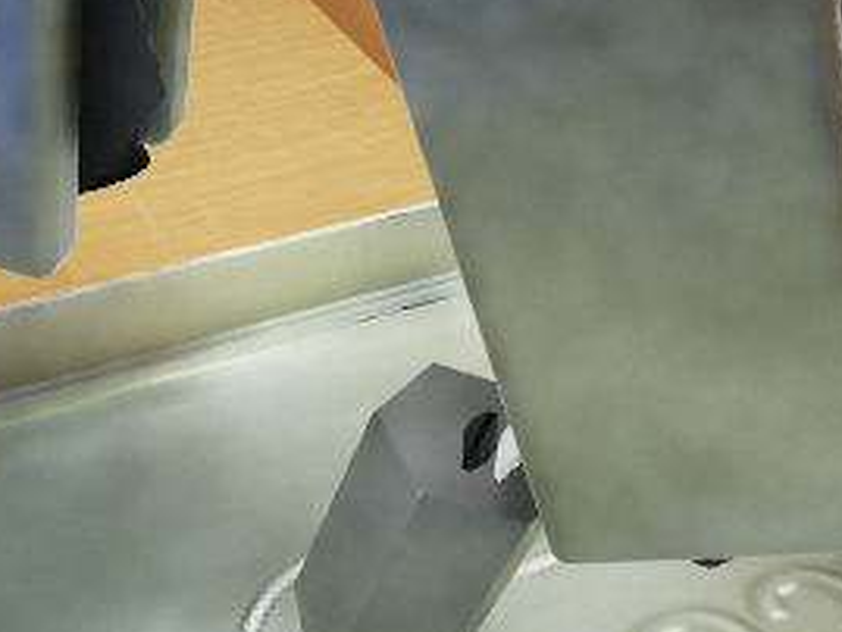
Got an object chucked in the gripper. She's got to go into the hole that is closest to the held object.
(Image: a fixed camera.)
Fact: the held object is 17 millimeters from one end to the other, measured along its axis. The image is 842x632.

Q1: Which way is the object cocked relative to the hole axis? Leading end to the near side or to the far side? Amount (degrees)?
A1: far side, 5 degrees
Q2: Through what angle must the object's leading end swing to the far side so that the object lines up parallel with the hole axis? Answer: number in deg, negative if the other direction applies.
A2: -5
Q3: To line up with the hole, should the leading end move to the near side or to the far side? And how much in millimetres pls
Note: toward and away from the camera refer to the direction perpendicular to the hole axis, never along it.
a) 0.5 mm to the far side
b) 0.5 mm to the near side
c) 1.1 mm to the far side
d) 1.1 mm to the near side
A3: c
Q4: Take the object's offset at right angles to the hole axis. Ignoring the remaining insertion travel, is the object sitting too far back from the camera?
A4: No.
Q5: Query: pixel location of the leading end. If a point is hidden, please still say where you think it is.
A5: (502, 456)
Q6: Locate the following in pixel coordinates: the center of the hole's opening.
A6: (479, 440)
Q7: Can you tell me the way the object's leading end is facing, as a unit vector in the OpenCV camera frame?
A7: [-0.51, 0.47, 0.72]
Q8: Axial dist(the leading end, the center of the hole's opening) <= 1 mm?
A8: yes
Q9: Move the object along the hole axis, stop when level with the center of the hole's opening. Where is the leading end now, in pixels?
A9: (499, 461)
